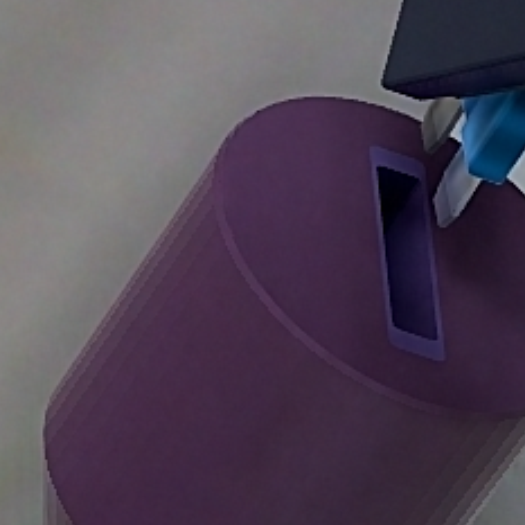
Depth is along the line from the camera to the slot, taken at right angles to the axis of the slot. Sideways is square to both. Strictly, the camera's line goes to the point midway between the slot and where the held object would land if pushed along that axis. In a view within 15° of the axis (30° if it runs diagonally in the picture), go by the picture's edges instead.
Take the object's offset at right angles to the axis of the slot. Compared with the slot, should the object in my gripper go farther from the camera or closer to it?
It should go closer to the camera.

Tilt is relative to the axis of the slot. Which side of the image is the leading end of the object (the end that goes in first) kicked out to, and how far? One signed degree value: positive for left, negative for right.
-3°

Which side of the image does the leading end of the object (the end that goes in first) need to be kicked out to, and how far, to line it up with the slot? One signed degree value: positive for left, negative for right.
3°

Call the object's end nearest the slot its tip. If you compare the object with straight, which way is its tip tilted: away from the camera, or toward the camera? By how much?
Toward the camera, 5 degrees

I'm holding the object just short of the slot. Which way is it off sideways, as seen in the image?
Left.

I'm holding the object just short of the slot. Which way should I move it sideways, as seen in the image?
Right.

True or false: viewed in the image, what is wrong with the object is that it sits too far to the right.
False
